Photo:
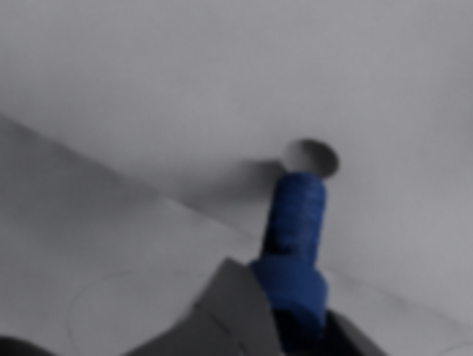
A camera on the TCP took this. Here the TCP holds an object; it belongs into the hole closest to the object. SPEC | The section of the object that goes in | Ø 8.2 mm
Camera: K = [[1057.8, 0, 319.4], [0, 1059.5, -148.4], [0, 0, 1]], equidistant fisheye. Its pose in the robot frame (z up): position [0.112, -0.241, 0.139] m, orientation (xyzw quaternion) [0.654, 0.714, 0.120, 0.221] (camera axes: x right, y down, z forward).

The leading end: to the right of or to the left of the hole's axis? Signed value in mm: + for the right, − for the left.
-0.2
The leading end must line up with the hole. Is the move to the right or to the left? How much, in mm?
right, 0.2 mm
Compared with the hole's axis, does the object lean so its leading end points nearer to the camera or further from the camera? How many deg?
further, 4°
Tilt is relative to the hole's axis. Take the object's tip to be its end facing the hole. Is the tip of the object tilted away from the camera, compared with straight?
Yes
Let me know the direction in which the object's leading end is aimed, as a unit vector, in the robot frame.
[0.06, -0.04, -1.00]
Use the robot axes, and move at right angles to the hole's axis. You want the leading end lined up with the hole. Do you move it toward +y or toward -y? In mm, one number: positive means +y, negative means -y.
0.5
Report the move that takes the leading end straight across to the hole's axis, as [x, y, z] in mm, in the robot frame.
[-2.4, 0.5, 0.0]
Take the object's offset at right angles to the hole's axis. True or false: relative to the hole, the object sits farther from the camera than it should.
True
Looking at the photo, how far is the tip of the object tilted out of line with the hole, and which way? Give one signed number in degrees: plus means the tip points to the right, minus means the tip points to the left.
-2°
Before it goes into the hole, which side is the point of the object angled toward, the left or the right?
It's angled toward the left.
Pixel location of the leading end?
(301, 190)
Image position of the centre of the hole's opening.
(309, 160)
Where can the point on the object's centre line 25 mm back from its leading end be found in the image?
(278, 309)
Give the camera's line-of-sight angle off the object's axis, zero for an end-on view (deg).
43°
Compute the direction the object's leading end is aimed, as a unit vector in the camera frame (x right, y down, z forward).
[0.11, -0.41, 0.90]
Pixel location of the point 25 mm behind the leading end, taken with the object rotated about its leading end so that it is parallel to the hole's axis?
(270, 315)
